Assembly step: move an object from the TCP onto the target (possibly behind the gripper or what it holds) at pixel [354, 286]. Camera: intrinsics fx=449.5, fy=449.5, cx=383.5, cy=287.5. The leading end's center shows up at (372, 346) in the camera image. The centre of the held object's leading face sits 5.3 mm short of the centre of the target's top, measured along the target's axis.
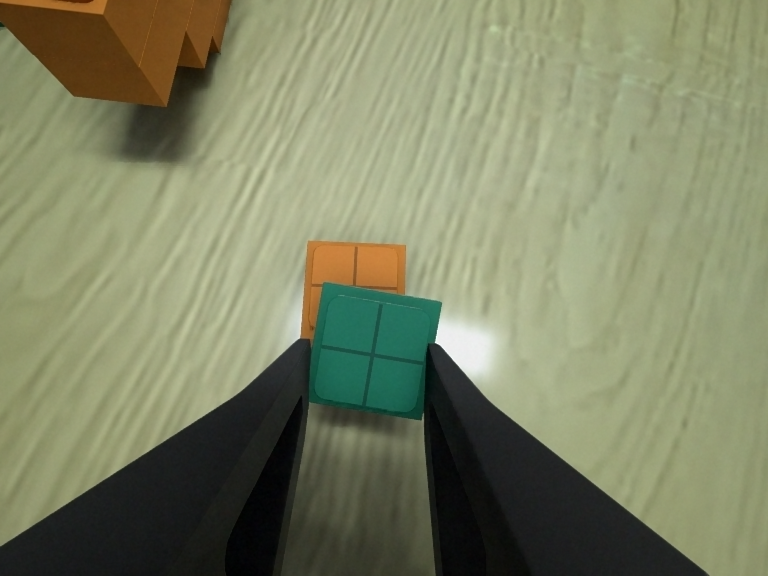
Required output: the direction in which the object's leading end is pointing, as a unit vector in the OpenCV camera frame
[-0.02, -0.02, 1.00]
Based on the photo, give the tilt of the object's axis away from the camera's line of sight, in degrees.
8
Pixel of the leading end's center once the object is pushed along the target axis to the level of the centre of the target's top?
(372, 348)
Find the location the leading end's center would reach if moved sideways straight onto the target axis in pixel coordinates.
(353, 282)
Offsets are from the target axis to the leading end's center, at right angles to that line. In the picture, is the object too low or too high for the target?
It's too low in the picture.
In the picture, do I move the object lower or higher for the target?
Move it higher in the picture.
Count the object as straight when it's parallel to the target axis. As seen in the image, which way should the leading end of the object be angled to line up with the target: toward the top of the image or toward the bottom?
bottom
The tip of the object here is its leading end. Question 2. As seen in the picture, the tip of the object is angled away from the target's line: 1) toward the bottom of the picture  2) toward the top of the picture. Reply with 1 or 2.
2
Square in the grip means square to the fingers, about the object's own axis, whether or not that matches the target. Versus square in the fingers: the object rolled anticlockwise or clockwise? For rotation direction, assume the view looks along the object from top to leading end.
clockwise
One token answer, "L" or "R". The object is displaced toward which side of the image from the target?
R
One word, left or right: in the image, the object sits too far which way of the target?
right
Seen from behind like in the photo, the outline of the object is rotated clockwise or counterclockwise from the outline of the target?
clockwise
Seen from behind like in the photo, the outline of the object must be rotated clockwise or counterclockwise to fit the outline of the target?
counterclockwise
